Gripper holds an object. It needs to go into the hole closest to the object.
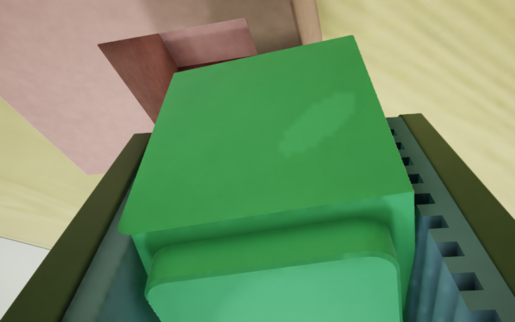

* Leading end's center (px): [279, 128]
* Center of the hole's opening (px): [196, 86]
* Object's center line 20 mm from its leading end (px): [281, 200]
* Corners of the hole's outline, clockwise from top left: [96, 44], [244, 17], [280, 121], [162, 135]
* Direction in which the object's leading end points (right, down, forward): [0.02, -0.62, 0.78]
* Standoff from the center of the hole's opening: 1.72 cm
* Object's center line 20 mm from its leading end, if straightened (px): [275, 222]
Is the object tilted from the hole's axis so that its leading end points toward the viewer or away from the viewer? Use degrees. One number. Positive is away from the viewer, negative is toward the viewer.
+18.2
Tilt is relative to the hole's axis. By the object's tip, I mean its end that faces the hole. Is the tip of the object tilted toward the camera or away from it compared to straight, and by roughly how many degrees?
Away from the camera, 18.2°
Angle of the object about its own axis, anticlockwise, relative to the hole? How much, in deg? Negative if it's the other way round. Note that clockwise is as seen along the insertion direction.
-0.5
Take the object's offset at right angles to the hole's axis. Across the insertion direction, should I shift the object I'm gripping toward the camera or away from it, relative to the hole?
I should shift it away from the camera.
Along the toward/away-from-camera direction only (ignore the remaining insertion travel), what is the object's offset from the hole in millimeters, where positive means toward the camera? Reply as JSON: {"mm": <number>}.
{"mm": 10.0}
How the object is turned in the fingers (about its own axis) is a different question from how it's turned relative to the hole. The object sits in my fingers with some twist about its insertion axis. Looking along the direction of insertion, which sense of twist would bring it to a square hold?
Clockwise
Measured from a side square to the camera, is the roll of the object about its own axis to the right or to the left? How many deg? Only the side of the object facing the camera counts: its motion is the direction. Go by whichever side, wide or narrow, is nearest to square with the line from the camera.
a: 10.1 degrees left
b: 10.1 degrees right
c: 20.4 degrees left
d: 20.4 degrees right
a
